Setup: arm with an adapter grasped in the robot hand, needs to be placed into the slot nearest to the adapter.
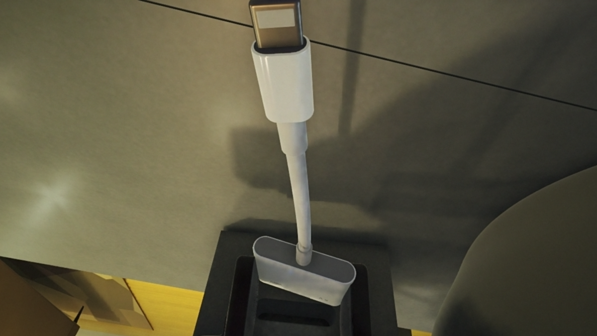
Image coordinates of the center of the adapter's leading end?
(299, 284)

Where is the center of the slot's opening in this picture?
(295, 312)

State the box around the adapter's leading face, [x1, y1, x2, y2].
[257, 263, 343, 305]

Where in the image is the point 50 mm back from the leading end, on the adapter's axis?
(309, 224)

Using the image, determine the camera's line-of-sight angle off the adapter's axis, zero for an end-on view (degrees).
20 deg

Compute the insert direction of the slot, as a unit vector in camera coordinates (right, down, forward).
[-0.05, 0.65, 0.75]

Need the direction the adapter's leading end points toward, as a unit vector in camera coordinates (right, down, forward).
[-0.04, 0.61, 0.79]

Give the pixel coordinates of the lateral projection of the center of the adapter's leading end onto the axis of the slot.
(298, 290)

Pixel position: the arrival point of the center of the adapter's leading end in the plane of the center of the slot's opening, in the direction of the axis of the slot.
(296, 305)

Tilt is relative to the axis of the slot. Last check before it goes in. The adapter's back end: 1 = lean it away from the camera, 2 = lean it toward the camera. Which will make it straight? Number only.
1

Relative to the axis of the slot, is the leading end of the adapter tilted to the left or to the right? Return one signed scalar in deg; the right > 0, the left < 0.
0

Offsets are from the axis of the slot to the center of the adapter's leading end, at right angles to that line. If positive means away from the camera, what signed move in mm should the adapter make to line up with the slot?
-3.0 mm

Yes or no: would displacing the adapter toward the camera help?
Yes

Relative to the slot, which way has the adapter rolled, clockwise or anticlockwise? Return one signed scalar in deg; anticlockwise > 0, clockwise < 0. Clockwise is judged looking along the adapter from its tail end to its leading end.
-13

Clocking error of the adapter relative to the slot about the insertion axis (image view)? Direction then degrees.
CW 13 deg

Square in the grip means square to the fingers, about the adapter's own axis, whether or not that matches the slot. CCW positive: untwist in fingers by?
+14°

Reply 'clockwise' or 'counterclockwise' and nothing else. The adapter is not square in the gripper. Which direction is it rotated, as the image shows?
clockwise

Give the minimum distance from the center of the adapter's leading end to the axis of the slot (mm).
3.0 mm
